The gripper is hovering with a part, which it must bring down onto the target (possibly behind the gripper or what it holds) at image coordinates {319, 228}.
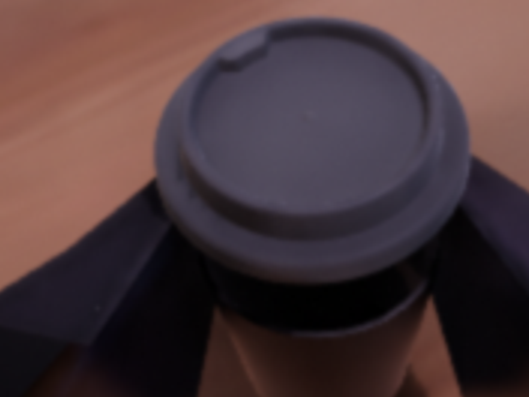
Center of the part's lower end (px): [312, 150]
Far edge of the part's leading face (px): [303, 40]
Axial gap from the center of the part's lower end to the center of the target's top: 11.6 mm
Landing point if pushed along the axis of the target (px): [316, 208]
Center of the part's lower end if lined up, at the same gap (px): [315, 171]
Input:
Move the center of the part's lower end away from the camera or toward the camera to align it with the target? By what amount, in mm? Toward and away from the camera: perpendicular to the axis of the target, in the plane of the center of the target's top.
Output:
3.1 mm toward
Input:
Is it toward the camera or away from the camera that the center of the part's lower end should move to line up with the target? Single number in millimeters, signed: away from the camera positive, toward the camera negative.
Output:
-3.1
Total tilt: 1 degree
